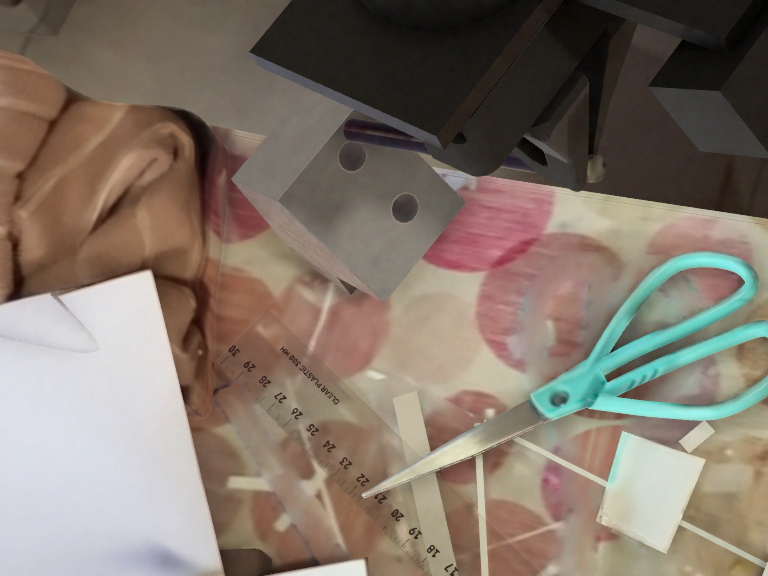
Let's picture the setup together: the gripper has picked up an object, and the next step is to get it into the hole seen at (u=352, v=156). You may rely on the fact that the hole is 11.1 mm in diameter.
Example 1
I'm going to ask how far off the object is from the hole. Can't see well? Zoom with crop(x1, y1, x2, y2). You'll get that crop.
crop(300, 70, 450, 220)
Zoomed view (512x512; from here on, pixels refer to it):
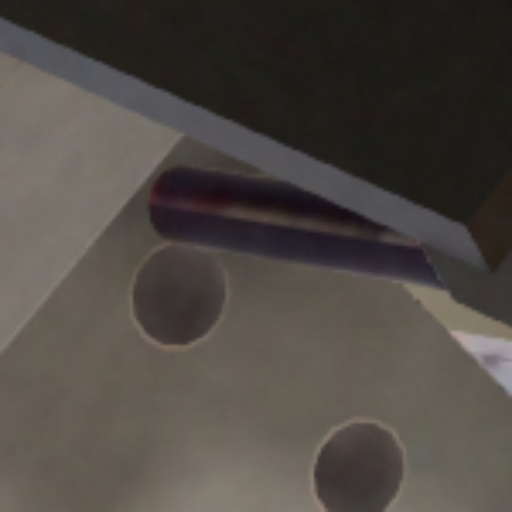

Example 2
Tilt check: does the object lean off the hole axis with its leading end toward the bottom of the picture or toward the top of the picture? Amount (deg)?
6° down

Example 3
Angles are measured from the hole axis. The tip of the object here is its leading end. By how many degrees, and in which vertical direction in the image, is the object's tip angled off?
6° down

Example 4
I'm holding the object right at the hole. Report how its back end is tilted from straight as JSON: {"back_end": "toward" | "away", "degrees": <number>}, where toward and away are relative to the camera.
{"back_end": "away", "degrees": 3}

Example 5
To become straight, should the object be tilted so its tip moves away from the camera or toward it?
It should be tilted so its tip moves away from the camera.

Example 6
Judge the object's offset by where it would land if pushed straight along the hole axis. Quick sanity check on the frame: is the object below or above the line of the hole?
Above

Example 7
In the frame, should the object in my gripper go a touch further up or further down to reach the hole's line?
down

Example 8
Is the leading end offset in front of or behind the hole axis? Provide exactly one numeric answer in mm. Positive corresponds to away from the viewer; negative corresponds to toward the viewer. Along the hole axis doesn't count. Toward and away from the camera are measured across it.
-6.4

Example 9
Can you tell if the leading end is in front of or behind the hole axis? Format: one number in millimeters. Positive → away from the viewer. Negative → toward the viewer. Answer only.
-6.4
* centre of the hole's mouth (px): [179, 294]
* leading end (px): [179, 204]
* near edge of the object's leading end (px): [147, 191]
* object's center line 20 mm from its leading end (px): [283, 220]
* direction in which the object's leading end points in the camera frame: [-0.54, -0.16, 0.83]
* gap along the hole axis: 4.8 mm
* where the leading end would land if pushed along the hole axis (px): [159, 196]
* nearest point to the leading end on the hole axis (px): [199, 302]
